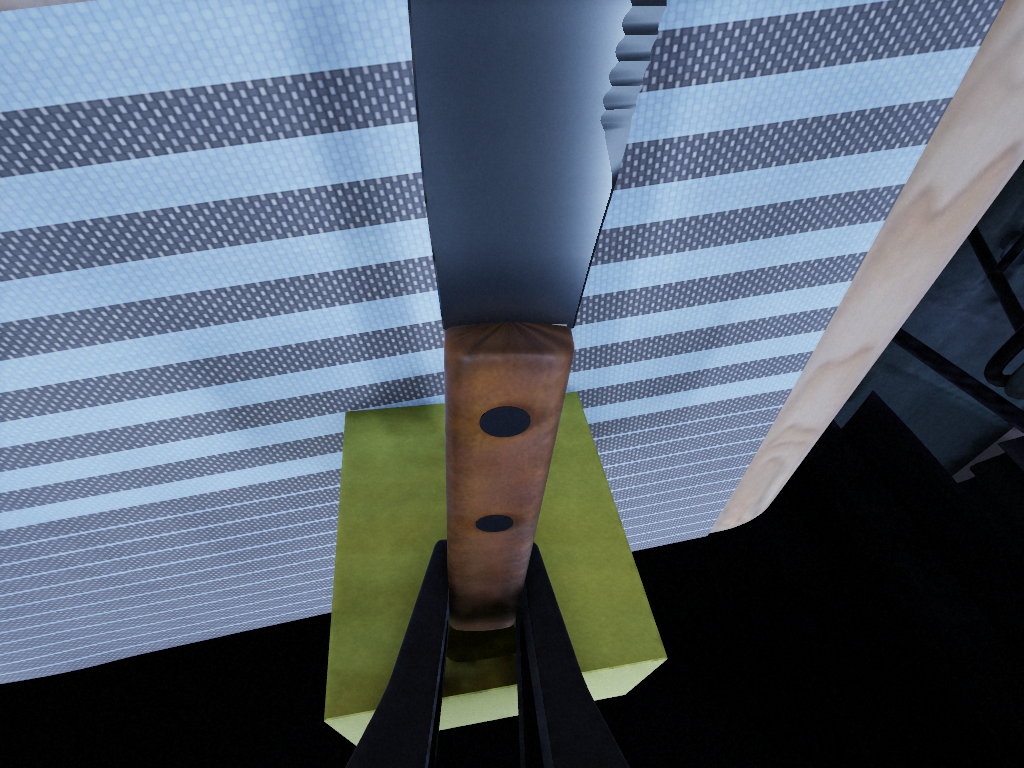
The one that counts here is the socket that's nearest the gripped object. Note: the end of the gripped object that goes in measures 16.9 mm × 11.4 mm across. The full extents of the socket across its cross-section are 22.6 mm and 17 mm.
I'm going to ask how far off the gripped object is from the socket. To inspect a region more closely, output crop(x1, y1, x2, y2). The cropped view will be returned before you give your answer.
crop(350, 500, 550, 700)
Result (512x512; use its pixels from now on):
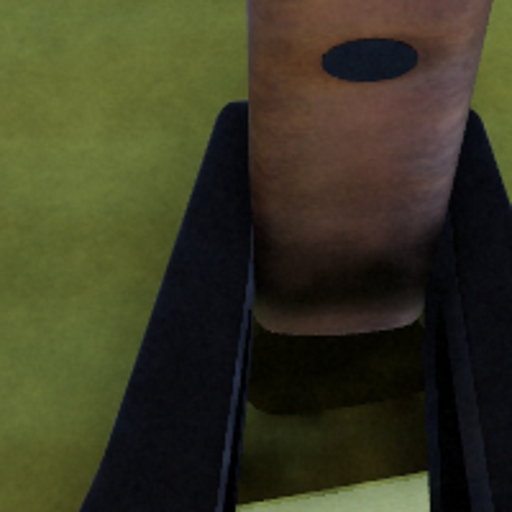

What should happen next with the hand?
Roll the gripped object 6 degrees counterclockwise, as seen from its back end. Then push it straight in.

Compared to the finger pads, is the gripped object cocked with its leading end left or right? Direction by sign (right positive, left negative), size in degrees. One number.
1
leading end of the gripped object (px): (335, 279)
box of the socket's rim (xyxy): [230, 212, 473, 424]
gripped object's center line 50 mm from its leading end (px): (354, 59)
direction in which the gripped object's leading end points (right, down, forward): [-0.07, 0.65, 0.75]
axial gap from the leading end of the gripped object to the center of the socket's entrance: 3.9 mm
